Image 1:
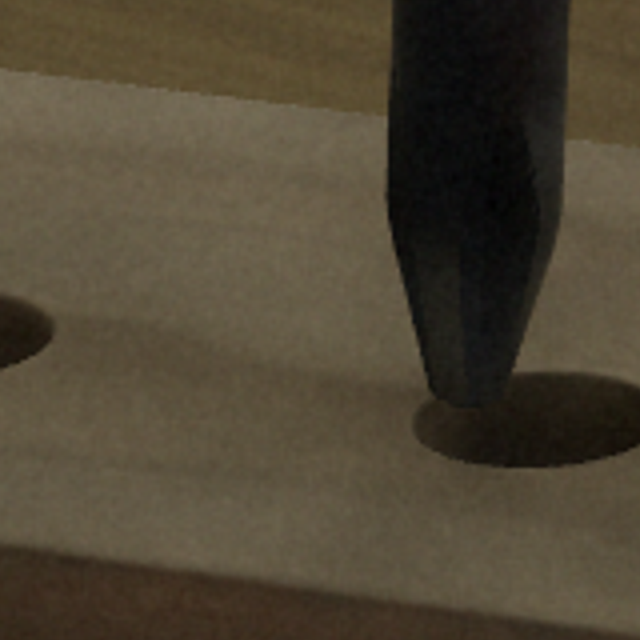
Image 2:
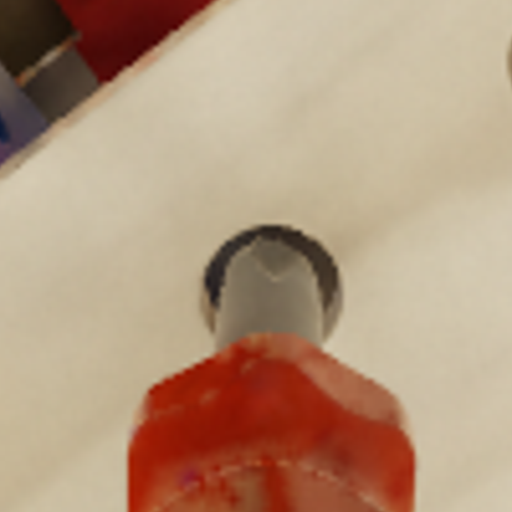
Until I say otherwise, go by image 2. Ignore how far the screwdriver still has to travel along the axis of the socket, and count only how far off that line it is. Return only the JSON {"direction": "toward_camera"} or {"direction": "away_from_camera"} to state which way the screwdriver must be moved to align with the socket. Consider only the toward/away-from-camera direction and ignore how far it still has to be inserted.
{"direction": "away_from_camera"}

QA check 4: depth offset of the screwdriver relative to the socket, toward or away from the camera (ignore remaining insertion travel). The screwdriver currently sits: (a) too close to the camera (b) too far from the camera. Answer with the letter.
a

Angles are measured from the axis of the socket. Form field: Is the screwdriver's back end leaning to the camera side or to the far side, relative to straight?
The back end leans 5° to the far side.
